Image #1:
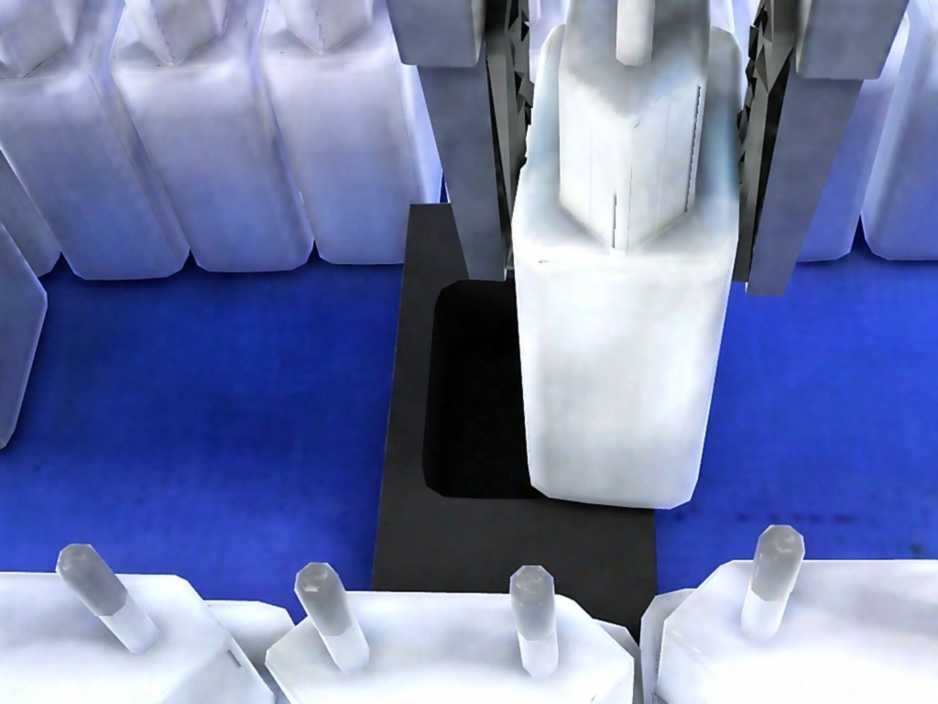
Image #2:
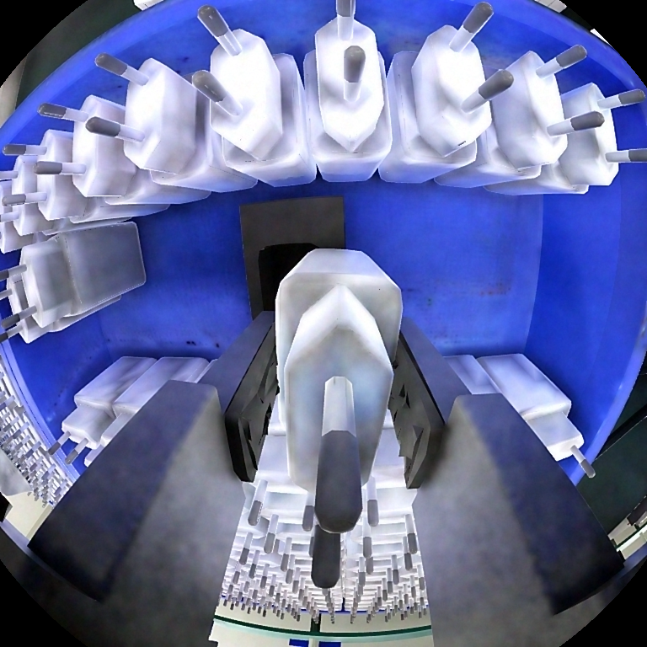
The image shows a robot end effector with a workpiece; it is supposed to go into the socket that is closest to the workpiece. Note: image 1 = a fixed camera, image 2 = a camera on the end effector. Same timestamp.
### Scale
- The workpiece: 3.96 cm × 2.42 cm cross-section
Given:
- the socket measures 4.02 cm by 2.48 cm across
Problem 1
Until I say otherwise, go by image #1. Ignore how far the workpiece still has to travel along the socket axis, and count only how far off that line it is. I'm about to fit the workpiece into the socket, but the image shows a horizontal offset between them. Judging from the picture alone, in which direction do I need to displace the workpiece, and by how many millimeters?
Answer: Left, 16.8 mm.

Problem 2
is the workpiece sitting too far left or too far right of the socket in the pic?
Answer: too far right

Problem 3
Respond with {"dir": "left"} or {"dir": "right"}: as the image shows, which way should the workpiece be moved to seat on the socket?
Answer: {"dir": "left"}

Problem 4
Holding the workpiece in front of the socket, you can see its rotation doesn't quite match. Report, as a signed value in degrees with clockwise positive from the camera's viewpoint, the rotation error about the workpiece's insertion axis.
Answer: +6 degrees

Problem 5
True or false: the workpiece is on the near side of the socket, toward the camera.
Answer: True
